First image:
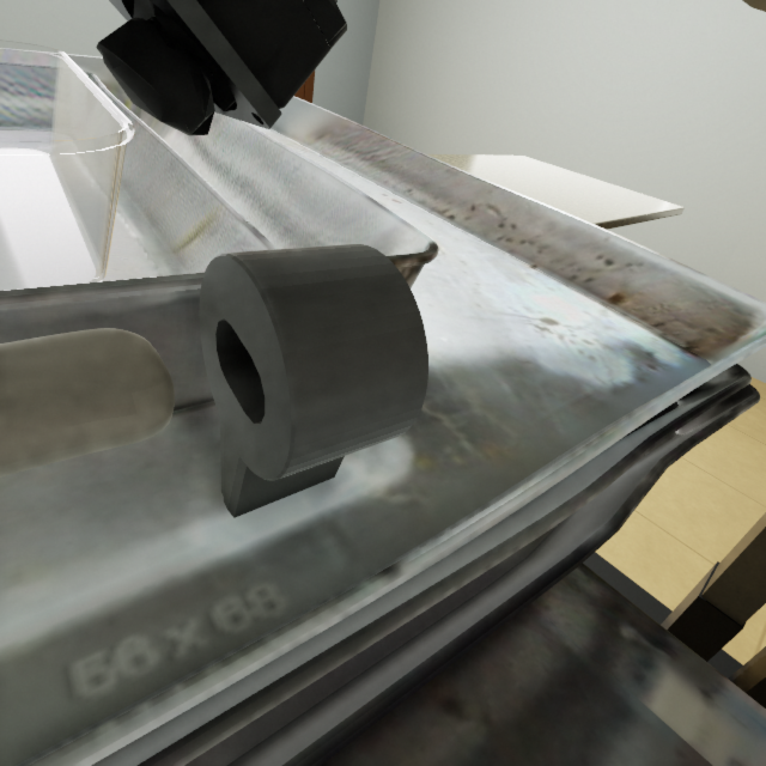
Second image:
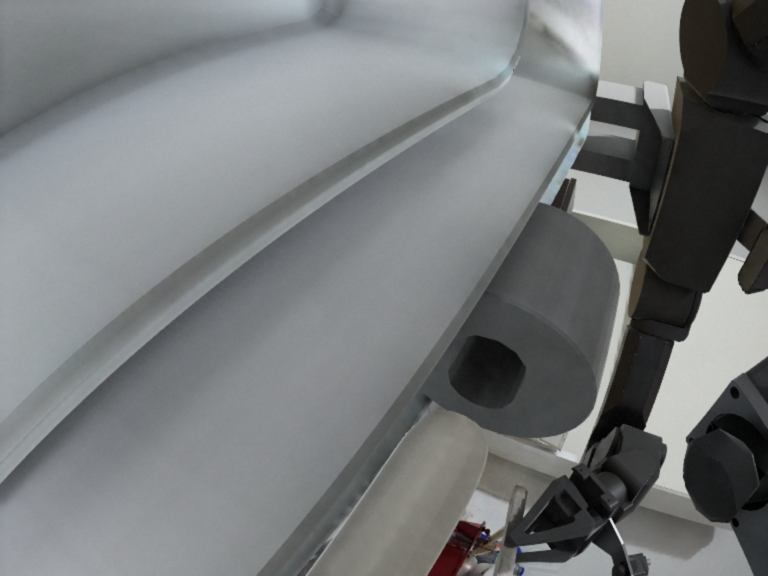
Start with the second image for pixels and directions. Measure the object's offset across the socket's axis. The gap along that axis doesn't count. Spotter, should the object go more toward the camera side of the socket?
No
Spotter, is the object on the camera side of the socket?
Yes
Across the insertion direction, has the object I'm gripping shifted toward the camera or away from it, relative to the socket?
It has shifted toward the camera.
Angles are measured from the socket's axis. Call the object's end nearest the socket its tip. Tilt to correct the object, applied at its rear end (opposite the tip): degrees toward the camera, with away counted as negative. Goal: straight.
3°
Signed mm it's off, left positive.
-0.6 mm
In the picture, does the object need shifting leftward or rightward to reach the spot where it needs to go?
It needs shifting leftward.
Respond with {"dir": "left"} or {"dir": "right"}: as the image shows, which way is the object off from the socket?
{"dir": "right"}
